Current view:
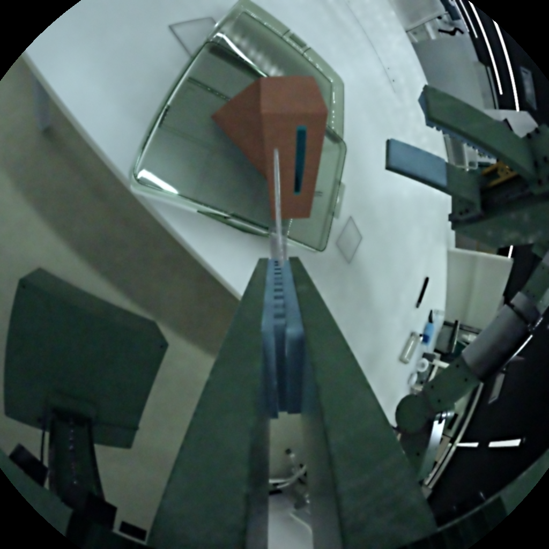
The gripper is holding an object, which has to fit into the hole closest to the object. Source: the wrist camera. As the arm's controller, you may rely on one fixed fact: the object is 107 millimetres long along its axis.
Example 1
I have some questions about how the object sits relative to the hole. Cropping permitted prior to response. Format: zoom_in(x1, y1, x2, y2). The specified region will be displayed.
zoom_in(160, 60, 410, 310)
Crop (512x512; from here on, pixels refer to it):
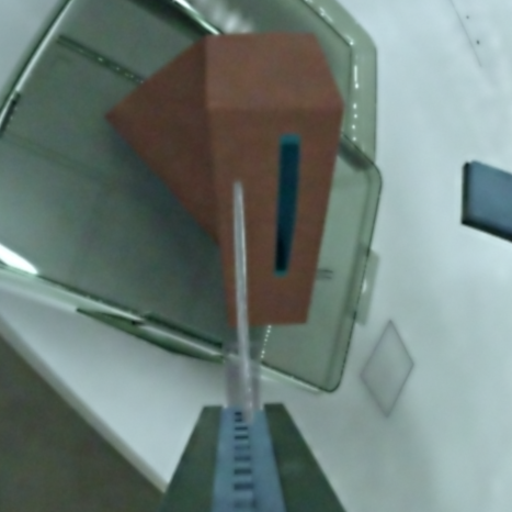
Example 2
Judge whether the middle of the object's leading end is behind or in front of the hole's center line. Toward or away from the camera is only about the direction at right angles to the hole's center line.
behind
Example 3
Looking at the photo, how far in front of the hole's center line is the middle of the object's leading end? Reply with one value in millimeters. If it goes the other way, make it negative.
-3
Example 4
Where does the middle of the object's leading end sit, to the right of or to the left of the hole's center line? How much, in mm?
14 mm left
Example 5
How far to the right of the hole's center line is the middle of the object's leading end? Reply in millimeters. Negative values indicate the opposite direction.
-14
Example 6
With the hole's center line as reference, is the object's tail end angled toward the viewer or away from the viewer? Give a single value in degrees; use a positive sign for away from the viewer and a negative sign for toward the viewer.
-10
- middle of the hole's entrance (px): (286, 215)
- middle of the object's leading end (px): (241, 257)
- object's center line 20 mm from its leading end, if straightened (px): (245, 317)
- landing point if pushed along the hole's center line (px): (239, 227)
